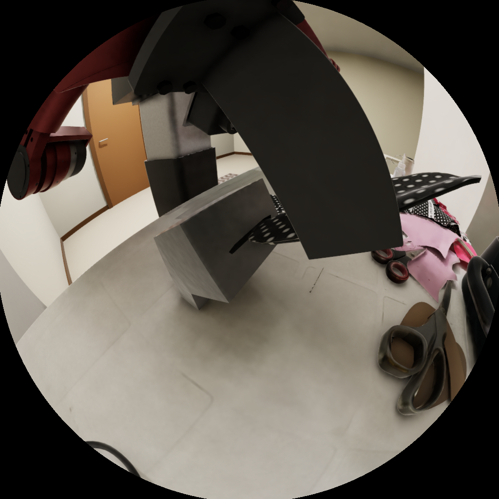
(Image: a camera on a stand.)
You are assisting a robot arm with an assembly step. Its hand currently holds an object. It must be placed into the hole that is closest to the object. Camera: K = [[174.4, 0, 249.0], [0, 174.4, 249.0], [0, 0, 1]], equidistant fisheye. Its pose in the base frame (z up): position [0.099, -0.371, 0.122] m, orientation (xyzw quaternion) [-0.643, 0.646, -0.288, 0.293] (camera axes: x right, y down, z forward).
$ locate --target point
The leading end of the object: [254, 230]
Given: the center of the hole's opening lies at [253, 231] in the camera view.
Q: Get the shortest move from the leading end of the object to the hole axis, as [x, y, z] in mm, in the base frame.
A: [0.1, -0.1, 0.0]
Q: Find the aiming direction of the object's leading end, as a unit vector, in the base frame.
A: [0.43, 0.69, -0.58]
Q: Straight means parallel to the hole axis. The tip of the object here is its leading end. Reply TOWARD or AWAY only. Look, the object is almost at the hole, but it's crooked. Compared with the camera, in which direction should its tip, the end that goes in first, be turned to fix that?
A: TOWARD
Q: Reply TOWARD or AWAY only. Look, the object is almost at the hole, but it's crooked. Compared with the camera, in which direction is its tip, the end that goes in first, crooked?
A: AWAY
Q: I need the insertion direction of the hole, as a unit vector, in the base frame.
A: [0.45, 0.74, -0.50]
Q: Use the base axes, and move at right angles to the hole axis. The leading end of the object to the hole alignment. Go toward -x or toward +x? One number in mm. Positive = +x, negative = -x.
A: +0.1
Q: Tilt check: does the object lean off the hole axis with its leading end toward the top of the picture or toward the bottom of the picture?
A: down
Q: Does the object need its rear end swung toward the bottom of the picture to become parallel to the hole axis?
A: yes
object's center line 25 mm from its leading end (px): [290, 219]
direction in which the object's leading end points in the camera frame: [-0.69, 0.15, 0.71]
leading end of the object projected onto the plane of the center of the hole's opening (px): [253, 231]
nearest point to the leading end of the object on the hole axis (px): [255, 230]
